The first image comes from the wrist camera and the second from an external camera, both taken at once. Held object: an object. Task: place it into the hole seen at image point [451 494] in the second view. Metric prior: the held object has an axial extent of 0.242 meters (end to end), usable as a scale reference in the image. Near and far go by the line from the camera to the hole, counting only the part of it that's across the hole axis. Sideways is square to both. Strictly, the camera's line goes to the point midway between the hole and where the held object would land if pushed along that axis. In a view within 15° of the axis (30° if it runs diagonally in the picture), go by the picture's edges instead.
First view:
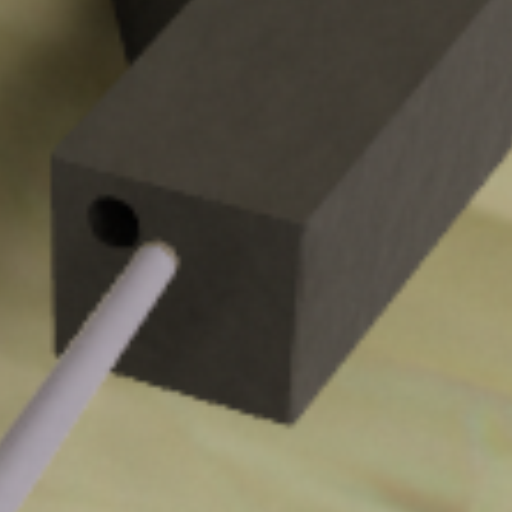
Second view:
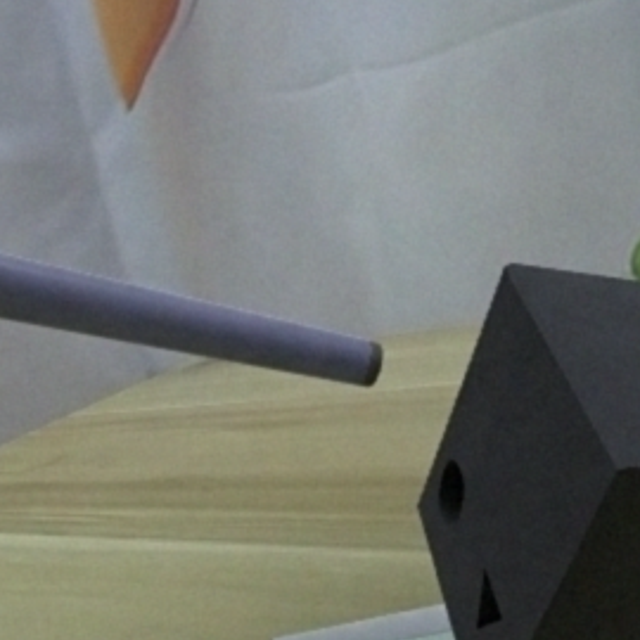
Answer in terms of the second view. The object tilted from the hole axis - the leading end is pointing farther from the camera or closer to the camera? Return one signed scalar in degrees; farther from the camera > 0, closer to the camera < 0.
2
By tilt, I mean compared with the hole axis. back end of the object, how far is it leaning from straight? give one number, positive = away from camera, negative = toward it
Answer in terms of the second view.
-2°
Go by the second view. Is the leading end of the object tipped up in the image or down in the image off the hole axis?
Down
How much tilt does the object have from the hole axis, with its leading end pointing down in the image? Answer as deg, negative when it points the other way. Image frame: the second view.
6
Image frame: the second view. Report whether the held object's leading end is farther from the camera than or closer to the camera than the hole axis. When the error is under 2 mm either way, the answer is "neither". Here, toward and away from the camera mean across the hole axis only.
Closer
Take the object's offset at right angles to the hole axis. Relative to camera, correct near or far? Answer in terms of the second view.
Far
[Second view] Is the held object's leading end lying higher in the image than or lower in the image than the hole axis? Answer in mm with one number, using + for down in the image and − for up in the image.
-10.8
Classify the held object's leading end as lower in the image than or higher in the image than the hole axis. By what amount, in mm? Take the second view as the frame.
10.8 mm higher
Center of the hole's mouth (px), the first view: [113, 222]
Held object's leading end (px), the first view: [159, 257]
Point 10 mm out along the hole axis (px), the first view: [64, 278]
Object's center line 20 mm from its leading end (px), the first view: [76, 376]
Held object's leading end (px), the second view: [375, 365]
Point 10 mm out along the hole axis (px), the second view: [344, 488]
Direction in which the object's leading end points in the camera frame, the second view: [0.92, 0.21, 0.33]
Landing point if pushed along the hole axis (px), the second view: [470, 374]
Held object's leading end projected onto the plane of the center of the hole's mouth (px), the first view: [202, 206]
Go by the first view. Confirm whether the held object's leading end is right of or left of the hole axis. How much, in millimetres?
5.8 mm right
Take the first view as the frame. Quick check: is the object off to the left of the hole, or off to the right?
It's off to the right.
